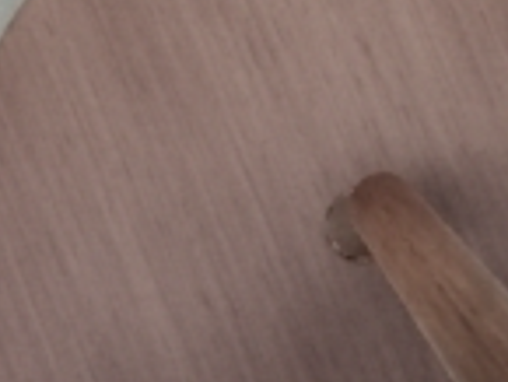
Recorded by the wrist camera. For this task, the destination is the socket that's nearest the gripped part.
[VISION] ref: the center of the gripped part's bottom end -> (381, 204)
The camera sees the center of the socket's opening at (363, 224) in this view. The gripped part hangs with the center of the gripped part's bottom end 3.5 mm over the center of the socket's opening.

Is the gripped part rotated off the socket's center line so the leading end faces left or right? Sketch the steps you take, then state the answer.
Leading end at (381, 204)
50 mm back along its center line: (446, 289)
If it were straight, that would be at (382, 202)
The difference has a component of 64.7 px right
At about 7.24 px/mm, that's 64.7 / 7.24 = 8.9 mm
Its back end leans asin(8.9 / 50) = 10° that way, so its leading end points left
Final answer: left
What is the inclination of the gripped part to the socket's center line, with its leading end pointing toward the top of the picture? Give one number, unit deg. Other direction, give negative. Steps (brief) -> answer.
Leading end at (381, 204)
50 mm back along its center line: (446, 289)
If it were straight, that would be at (382, 202)
The difference has a component of 87.6 px toward the bottom of the picture
At about 7.29 px/mm, that's 87.6 / 7.29 = 12.0 mm
Its back end leans asin(12.0 / 50) = 14° that way, so its leading end points toward the top of the picture
Final answer: 14
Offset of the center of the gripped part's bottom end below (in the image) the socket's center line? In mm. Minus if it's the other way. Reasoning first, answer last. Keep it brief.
Leading end at (381, 204), socket at (363, 224)
Gap along the axis ≈ 3.5 mm
Pushed straight in, it lands at (381, 204)
Its miss has a component of 20.1 px toward the top of the picture
Scale that way ≈ 5.66 px/mm
Offset = 20.1 / 5.66 = 3.6 mm
Final answer: -3.6
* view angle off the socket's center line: 1°
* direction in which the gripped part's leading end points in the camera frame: [-0.24, -0.14, 0.96]
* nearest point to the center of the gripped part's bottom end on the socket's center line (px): (362, 225)
